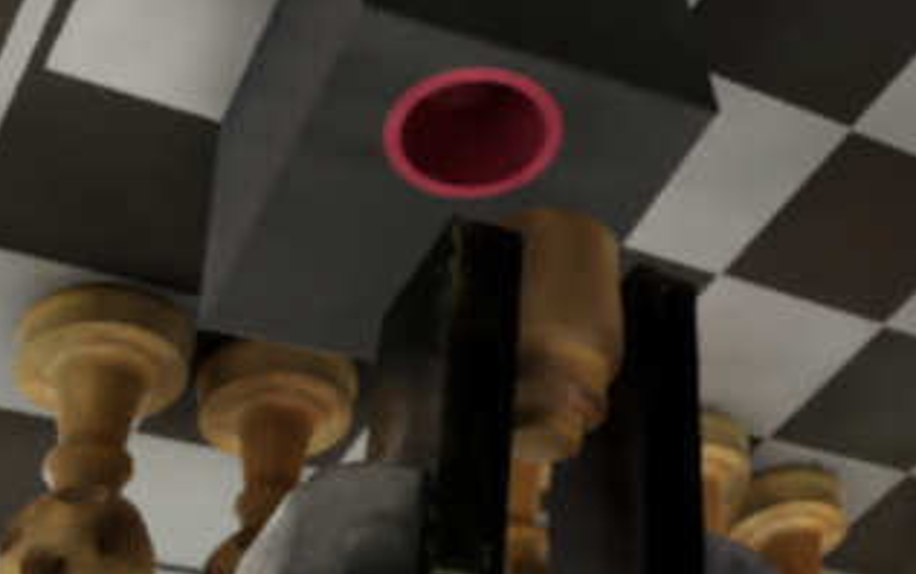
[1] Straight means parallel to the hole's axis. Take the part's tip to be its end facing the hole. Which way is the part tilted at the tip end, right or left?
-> Right

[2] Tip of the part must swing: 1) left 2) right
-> 1

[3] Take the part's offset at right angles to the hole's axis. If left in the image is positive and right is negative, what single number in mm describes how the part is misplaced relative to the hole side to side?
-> -7.1 mm

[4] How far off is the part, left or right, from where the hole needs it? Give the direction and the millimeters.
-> 7.1 mm right

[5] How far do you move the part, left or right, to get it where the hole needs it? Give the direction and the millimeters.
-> 7.1 mm left

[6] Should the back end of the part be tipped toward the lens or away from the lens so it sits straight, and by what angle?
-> Toward the lens, 6.9°

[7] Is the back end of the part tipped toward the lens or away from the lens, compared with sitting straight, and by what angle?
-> Away from the lens, 6.9°
